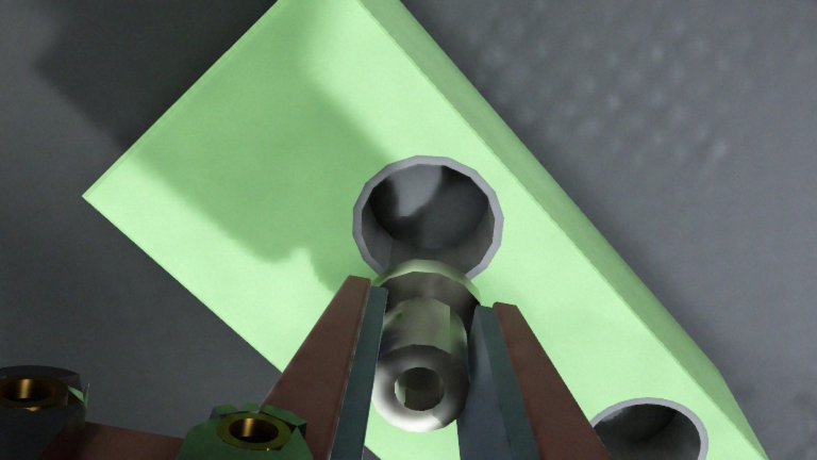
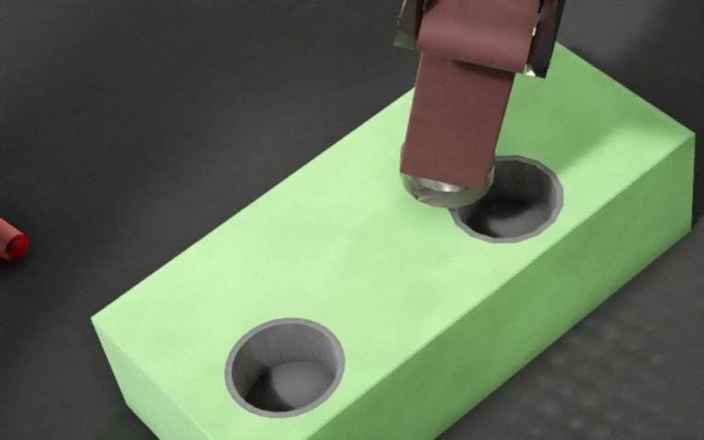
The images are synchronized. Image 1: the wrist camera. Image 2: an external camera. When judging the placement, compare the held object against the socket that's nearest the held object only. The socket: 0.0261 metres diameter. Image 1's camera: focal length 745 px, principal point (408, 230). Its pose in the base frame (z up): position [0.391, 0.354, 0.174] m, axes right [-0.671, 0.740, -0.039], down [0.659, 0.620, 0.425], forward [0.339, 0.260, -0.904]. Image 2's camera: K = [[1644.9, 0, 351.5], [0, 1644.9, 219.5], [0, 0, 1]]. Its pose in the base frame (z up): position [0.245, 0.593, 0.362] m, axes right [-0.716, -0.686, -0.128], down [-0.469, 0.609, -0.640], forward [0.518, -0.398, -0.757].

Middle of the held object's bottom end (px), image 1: (423, 317)
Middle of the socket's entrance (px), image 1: (427, 226)
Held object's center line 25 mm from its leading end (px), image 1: (418, 382)
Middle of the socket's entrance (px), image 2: (505, 198)
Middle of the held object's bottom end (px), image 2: (446, 172)
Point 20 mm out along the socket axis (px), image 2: (500, 145)
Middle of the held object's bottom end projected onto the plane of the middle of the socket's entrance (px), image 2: (450, 200)
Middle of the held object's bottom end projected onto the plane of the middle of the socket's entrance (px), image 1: (424, 289)

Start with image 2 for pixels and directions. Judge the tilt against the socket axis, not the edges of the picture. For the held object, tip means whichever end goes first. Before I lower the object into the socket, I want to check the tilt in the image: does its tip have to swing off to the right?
Yes

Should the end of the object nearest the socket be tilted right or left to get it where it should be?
right

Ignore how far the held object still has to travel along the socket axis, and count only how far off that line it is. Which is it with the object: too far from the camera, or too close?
Too far from the camera, 1.4 mm.

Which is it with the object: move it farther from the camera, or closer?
Move it closer to the camera, 1.4 mm.
